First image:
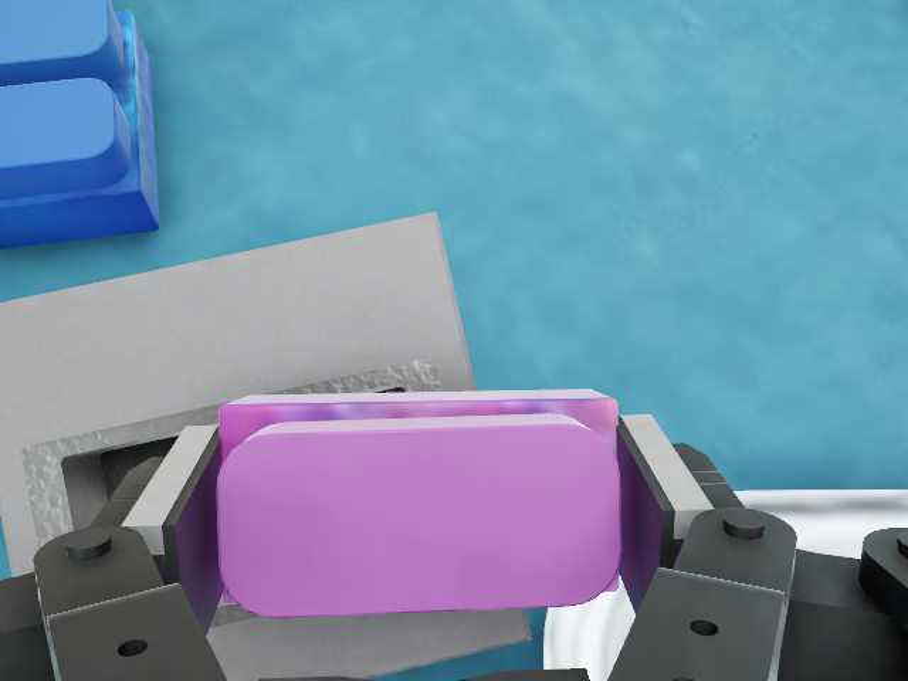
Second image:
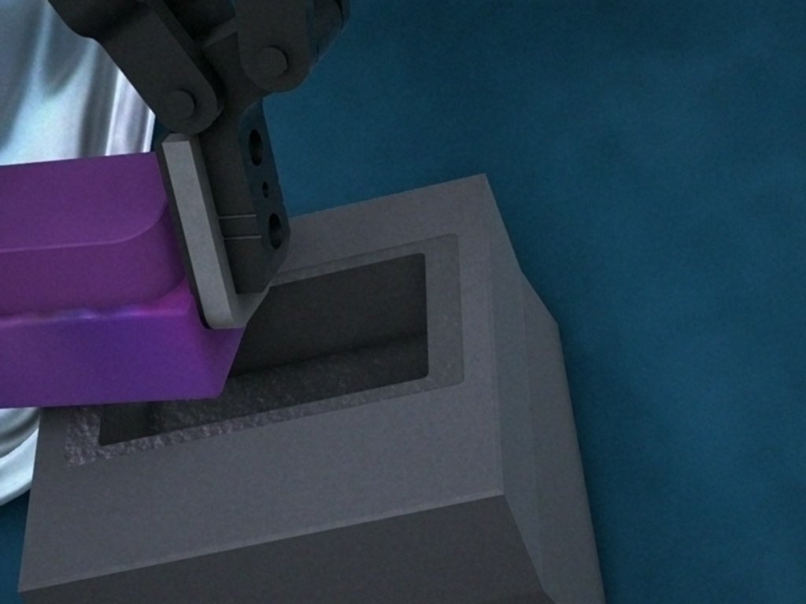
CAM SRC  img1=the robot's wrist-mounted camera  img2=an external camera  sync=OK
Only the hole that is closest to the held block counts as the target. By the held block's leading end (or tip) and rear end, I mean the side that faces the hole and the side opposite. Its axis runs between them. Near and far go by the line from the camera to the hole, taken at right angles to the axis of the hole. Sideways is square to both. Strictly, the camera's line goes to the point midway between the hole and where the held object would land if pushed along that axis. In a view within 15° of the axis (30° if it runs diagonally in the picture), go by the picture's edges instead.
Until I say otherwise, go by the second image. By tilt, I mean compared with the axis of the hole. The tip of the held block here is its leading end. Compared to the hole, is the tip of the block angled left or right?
Left.
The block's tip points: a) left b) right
a
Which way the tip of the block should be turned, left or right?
It should be turned to the right.
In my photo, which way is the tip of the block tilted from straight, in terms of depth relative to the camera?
Toward the camera
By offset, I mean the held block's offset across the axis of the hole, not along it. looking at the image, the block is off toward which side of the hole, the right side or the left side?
the left side
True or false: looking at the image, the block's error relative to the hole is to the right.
False
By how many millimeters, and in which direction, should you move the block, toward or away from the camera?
13 mm toward the camera
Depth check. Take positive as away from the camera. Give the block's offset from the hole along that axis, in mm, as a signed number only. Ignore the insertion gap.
+13
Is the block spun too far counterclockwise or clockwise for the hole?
Clockwise
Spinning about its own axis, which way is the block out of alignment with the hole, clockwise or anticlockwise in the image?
It's out clockwise.
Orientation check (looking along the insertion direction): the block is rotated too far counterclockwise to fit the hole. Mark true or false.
False
